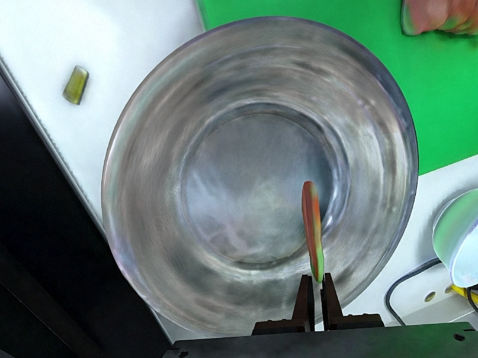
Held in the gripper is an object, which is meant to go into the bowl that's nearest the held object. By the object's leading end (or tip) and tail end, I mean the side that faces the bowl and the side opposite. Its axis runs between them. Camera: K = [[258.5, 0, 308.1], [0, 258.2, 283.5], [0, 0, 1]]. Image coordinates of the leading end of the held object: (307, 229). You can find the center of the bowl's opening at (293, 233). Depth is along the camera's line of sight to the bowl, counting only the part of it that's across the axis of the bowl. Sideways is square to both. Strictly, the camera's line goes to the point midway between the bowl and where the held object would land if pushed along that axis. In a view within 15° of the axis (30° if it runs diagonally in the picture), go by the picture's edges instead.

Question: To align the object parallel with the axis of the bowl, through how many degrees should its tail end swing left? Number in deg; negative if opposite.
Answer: -9
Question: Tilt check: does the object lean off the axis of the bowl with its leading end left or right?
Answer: Right
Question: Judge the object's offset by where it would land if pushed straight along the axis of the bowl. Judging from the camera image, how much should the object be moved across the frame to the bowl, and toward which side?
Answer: 9.2 mm toward the left
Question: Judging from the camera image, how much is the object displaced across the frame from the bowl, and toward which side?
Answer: 9.2 mm toward the right
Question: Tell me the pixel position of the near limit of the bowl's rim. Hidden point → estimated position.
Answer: (161, 96)
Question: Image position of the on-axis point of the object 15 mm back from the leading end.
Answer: (313, 241)
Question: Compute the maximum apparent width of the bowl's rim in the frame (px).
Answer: 307
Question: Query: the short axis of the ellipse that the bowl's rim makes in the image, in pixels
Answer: 271
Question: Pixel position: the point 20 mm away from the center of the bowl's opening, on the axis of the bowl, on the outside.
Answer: (304, 247)
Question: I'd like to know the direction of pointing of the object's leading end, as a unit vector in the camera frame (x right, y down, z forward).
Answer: [-0.28, -0.66, 0.70]
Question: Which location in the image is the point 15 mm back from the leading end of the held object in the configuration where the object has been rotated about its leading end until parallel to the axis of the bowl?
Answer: (317, 239)
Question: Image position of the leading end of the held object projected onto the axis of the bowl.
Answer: (296, 236)
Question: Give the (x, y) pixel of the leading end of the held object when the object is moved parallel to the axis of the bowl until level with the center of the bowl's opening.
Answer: (304, 226)
